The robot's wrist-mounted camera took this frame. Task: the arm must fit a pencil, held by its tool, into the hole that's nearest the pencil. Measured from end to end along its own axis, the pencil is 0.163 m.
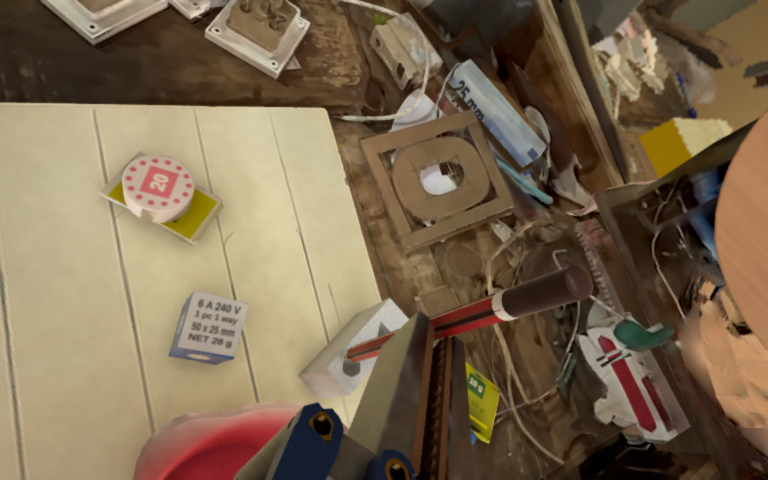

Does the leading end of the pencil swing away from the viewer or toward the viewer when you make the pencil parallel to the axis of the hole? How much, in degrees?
4° toward

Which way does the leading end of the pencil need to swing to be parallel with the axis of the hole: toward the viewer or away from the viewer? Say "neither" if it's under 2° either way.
Toward
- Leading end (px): (344, 357)

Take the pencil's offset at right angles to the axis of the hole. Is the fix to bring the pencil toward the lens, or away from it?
Away from the lens, 3.3 mm.

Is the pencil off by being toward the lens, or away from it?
Toward the lens, 3.3 mm.
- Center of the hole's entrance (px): (351, 366)
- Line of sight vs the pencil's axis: 19°
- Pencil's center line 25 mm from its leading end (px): (360, 352)
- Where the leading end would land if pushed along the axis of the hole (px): (343, 357)
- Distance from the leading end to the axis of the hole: 6.4 mm
